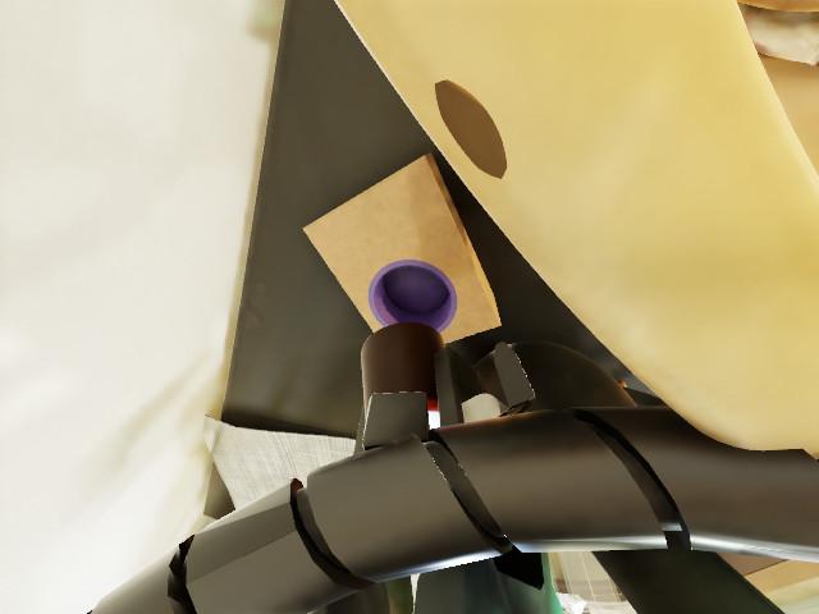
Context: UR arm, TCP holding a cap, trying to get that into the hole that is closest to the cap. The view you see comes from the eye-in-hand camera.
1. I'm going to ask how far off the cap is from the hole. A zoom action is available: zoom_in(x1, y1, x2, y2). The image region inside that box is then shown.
zoom_in(310, 260, 510, 460)
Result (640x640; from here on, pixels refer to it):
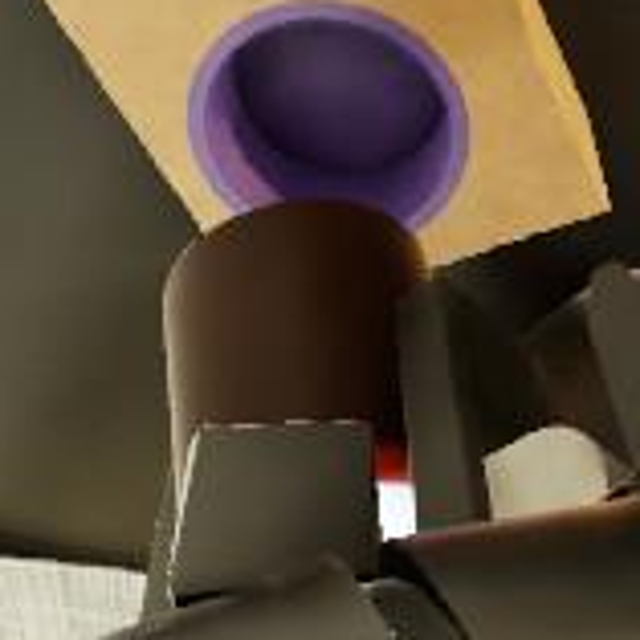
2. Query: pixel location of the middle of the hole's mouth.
(325, 136)
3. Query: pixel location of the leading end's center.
(298, 292)
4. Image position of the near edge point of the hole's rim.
(355, 22)
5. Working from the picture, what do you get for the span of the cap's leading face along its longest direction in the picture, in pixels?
267 px
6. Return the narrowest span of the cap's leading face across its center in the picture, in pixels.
171 px
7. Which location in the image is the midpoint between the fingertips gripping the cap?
(353, 408)
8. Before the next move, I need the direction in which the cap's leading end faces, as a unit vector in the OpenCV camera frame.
[-0.16, -0.65, 0.74]
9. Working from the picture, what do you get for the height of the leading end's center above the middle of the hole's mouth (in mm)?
33.4 mm
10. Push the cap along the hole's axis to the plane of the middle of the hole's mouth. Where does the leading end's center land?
(328, 173)
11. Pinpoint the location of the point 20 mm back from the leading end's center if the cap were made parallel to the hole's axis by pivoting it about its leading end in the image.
(272, 393)
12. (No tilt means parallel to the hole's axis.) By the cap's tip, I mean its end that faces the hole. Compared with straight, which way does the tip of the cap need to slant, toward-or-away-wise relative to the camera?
Away from the camera
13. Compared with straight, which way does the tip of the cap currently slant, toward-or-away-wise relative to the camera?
Toward the camera
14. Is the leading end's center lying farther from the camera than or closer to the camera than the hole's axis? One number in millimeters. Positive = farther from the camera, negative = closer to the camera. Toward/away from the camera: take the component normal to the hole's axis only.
+7.1
